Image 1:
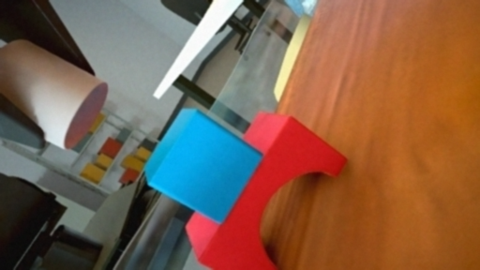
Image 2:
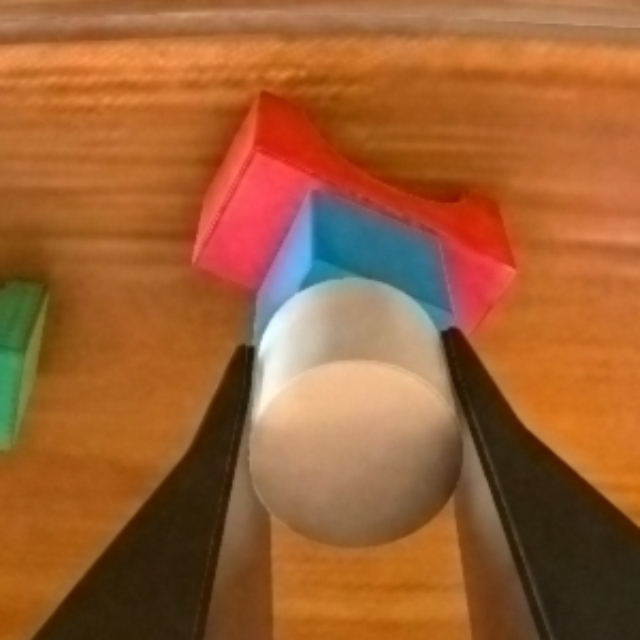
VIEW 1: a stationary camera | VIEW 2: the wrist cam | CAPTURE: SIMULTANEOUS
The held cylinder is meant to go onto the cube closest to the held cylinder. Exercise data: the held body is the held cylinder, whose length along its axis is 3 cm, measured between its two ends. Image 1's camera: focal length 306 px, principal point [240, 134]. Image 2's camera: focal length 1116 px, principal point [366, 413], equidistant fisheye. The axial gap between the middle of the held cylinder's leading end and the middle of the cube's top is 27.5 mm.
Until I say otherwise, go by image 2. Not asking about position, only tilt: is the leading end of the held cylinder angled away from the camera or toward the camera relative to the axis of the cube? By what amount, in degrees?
10° away
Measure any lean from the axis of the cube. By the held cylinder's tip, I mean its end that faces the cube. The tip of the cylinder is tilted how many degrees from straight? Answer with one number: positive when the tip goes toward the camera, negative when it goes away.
-10°
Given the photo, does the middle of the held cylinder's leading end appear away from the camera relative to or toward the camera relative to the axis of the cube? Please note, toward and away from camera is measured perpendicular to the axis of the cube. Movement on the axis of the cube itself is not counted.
toward
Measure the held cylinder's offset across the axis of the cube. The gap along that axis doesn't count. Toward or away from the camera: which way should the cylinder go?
Away from the camera
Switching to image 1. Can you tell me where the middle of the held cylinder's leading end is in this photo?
[87, 116]
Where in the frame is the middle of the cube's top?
[167, 141]
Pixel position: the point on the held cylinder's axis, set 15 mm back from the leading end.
[48, 96]
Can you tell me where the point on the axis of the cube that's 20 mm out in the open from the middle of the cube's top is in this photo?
[117, 110]
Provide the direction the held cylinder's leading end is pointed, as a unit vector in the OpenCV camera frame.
[0.86, 0.47, 0.19]
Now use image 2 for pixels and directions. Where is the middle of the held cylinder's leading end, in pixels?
[350, 363]
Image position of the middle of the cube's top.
[351, 349]
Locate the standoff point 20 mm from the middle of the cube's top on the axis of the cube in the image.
[354, 416]
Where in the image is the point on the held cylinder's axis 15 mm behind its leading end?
[353, 407]
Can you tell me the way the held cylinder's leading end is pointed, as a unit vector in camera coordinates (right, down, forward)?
[-0.04, -0.46, 0.89]
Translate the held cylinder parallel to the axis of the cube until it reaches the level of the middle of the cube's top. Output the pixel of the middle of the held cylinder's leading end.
[347, 272]
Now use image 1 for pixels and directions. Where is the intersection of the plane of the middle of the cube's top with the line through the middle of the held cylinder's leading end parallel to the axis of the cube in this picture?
[152, 153]
